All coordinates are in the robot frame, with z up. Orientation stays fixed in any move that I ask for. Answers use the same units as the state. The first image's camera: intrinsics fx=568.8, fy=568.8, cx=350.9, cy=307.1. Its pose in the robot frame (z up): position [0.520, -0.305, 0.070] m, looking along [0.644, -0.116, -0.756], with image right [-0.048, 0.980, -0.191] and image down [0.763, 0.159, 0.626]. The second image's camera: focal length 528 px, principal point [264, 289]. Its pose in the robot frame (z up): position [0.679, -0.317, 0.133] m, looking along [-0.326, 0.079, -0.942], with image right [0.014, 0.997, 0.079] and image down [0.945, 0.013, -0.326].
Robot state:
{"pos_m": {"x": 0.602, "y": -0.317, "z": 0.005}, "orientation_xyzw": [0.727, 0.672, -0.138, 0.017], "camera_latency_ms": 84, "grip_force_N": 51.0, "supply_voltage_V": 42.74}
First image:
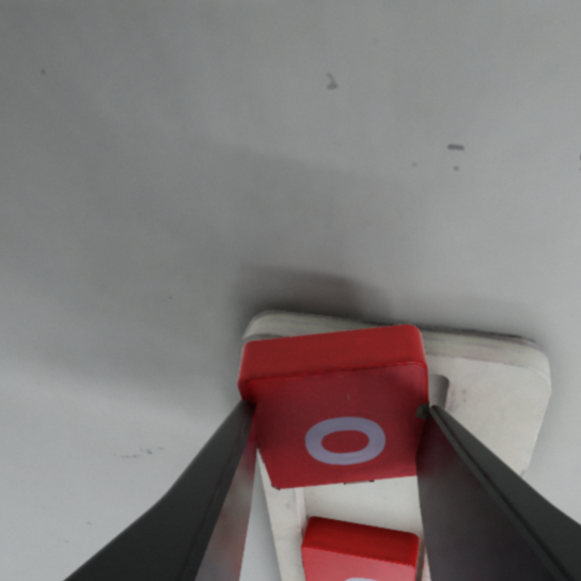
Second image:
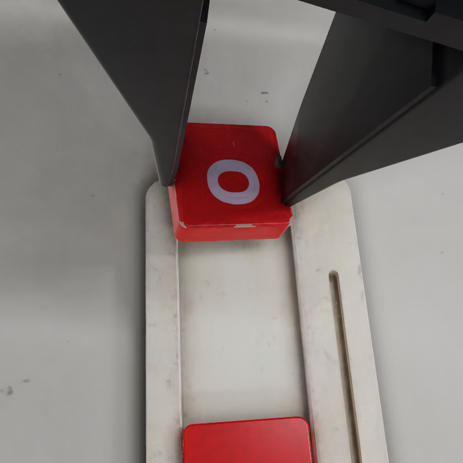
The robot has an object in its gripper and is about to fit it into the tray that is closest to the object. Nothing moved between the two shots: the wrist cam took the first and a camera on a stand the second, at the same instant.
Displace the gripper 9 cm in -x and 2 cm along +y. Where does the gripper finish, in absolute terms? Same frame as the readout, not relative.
{"x": 0.512, "y": -0.297, "z": 0.005}
